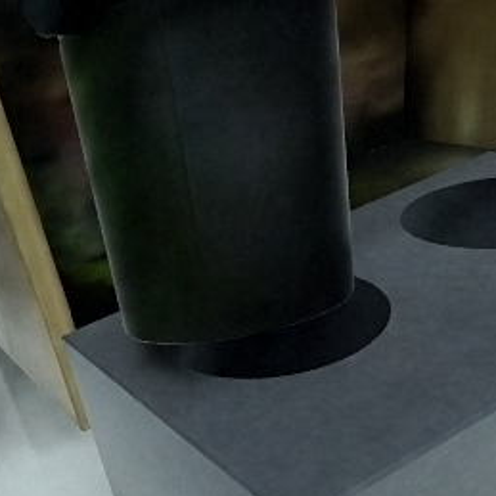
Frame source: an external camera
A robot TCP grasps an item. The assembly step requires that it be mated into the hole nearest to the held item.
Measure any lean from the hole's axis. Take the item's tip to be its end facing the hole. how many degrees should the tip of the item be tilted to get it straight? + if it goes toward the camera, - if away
-12°
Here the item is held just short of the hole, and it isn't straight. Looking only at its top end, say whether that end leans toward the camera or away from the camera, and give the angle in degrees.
Away from the camera, 12°
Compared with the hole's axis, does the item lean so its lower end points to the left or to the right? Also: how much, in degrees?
right, 1°
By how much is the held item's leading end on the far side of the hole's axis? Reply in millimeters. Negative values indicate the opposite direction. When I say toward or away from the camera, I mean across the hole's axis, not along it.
-10
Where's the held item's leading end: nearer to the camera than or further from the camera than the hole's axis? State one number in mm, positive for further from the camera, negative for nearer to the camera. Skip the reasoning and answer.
-10
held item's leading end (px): (236, 308)
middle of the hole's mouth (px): (272, 318)
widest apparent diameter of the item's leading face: 232 px
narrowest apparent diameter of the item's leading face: 53 px
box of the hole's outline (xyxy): [162, 270, 391, 378]
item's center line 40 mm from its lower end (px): (199, 59)
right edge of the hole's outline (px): (388, 300)
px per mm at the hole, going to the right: 4.9
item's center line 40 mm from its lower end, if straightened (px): (202, 59)
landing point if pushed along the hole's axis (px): (241, 346)
